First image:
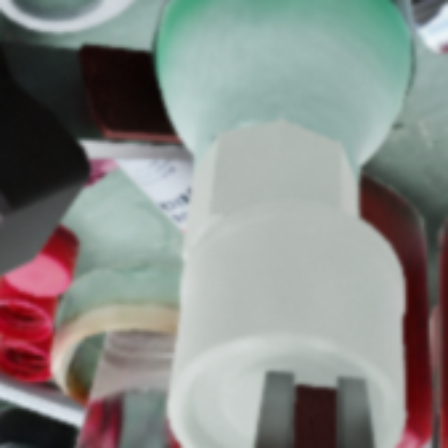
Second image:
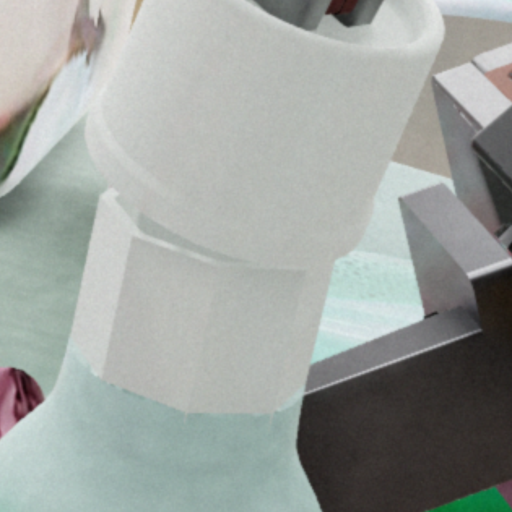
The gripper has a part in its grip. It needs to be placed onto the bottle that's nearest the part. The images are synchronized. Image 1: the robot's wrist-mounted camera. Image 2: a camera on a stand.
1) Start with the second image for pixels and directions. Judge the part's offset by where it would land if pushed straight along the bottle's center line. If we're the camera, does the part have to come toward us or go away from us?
away from us
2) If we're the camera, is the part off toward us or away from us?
toward us
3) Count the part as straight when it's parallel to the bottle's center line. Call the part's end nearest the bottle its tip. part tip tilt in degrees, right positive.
-10
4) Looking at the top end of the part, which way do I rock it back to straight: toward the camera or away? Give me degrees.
Away from the camera, 7°
